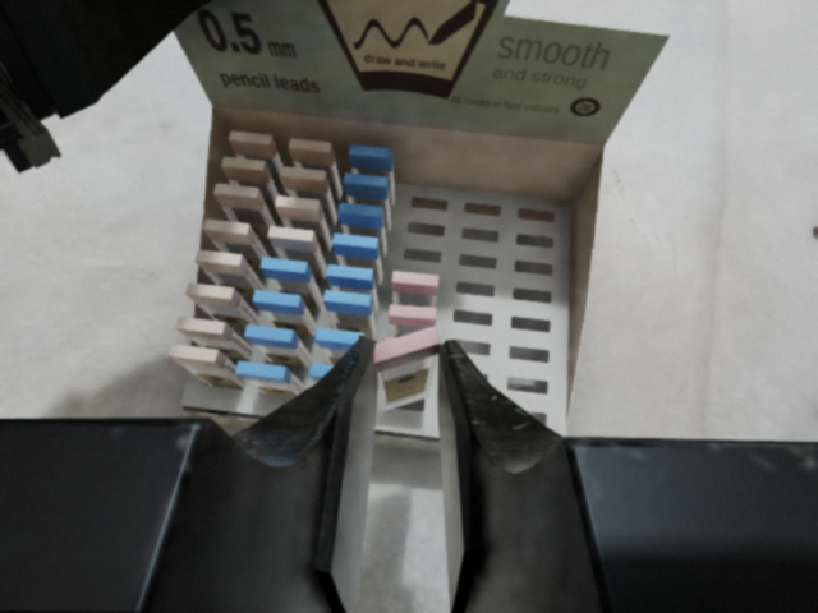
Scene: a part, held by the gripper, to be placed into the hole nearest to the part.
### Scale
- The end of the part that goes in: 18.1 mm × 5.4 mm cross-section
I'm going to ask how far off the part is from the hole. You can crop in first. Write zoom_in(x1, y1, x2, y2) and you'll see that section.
zoom_in(330, 310, 460, 440)
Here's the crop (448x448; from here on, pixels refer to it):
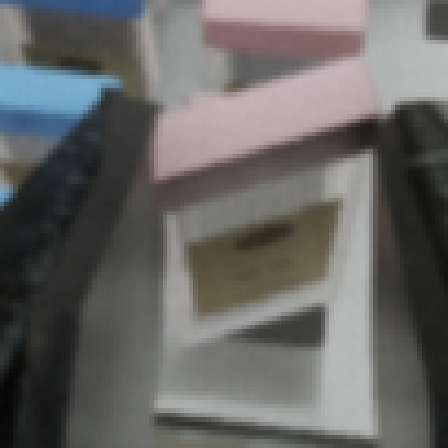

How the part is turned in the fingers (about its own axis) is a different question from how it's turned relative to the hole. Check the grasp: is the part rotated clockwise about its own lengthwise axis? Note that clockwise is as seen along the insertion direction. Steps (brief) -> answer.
Across its leading end, its midline runs from (176, 327) to (331, 278)
Square in the fingers, that would run from (172, 300) to (335, 304)
So it's rolled about 19° counterclockwise
Answer: no

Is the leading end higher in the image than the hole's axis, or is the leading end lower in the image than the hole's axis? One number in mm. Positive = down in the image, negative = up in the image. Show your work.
Leading end at (254, 302), hole at (255, 318)
Gap along the axis ≈ 28.0 mm
Pushed straight in, it lands at (256, 344)
Its miss has a component of 25.9 px down in the image
Scale that way ≈ 8.03 px/mm
Offset = 25.9 / 8.03 = 3.2 mm
Answer: 3.2

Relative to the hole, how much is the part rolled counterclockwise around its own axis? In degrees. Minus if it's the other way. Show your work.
Across its leading end, its midline runs from (176, 327) to (331, 278)
Matched to the hole, that would run from (173, 292) to (335, 312)
So it's rolled about 25° counterclockwise
Answer: 25

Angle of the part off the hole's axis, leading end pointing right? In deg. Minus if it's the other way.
-1

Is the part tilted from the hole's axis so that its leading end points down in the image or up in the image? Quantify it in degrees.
0 degrees

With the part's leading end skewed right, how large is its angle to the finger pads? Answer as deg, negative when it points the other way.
0
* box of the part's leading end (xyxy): [169, 255, 339, 350]
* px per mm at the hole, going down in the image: 8.0
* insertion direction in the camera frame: [0.00, 0.34, 0.94]
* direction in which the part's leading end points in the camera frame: [-0.01, 0.34, 0.94]
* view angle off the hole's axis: 10 degrees
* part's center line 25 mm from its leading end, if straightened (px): (251, 255)
